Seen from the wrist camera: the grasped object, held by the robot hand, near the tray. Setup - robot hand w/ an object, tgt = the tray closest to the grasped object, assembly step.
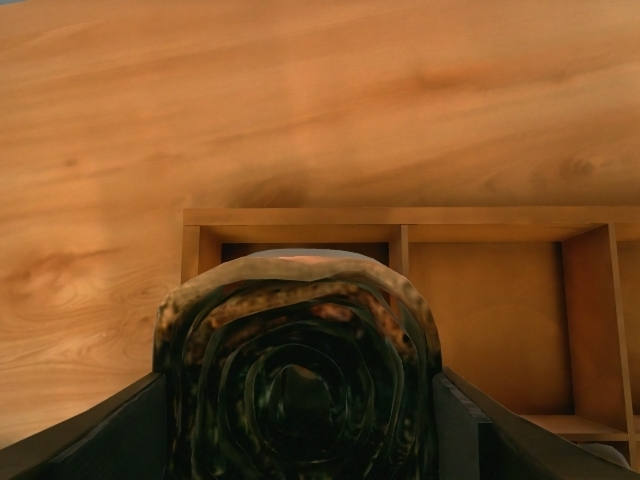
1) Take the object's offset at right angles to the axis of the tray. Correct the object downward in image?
No

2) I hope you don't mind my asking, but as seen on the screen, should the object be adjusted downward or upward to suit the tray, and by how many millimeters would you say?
Upward, 11 mm

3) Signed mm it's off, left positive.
-5 mm

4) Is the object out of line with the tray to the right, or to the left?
right

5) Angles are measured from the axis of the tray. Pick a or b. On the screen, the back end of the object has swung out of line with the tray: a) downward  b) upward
a
